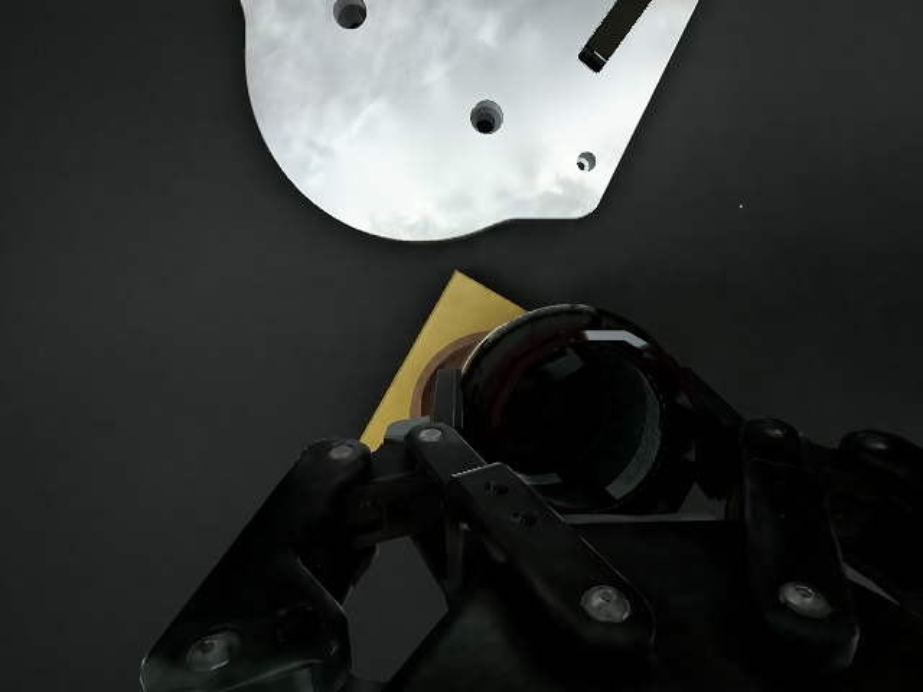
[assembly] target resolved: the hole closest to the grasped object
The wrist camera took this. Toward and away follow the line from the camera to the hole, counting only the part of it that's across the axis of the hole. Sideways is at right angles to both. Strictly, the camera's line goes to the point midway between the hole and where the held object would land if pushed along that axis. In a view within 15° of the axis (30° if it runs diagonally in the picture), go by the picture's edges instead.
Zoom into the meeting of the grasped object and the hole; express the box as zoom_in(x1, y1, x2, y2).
zoom_in(320, 210, 730, 620)
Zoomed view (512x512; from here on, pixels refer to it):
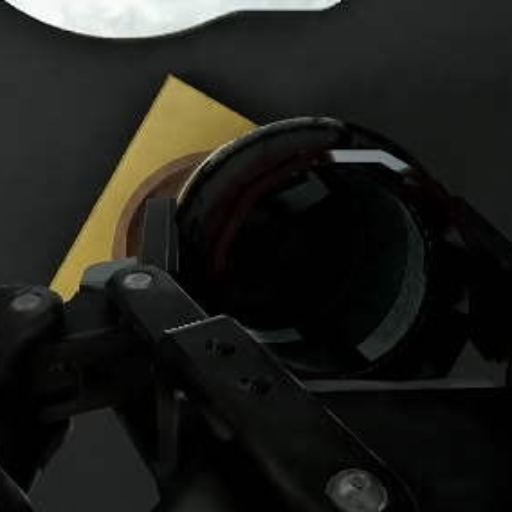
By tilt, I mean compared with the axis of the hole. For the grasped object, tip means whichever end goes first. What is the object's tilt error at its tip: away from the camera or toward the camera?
The tip is off by 8° away from the camera.
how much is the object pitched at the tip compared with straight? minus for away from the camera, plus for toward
-8°
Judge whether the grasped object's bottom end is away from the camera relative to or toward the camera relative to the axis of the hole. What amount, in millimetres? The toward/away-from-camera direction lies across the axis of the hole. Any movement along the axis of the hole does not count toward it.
3.6 mm toward
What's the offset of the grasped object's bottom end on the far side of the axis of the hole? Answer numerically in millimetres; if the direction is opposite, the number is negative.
-3.6
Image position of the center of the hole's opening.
(219, 255)
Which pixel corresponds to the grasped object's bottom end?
(260, 230)
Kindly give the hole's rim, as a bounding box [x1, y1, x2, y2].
[123, 161, 313, 346]
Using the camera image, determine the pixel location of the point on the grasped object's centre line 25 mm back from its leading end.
(272, 237)
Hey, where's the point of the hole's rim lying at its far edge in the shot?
(256, 339)
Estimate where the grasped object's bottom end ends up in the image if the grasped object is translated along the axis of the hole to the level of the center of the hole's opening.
(259, 227)
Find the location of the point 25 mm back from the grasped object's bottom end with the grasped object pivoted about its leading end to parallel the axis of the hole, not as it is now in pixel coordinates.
(272, 249)
